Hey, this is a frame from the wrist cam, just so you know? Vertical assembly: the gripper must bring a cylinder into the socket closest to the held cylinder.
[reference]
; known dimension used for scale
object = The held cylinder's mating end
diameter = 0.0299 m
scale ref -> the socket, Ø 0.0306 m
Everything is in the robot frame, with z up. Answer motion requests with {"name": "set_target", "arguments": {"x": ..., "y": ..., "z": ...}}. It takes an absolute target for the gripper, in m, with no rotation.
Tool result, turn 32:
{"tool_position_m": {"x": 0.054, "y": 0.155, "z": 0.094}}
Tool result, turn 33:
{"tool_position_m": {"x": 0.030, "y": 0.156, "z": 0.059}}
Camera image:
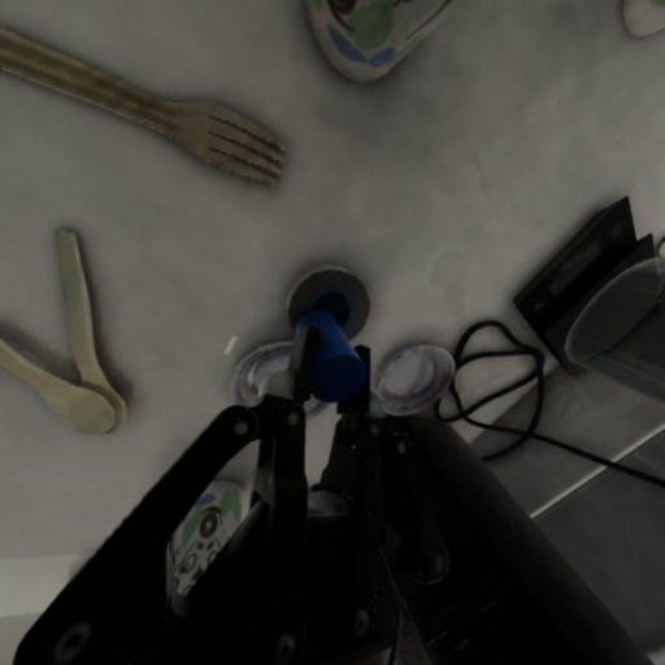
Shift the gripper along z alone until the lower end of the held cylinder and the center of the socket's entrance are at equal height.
{"name": "set_target", "arguments": {"x": 0.030, "y": 0.156, "z": 0.055}}
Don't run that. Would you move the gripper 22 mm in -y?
{"name": "set_target", "arguments": {"x": 0.030, "y": 0.134, "z": 0.059}}
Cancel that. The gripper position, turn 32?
{"x": 0.054, "y": 0.155, "z": 0.094}
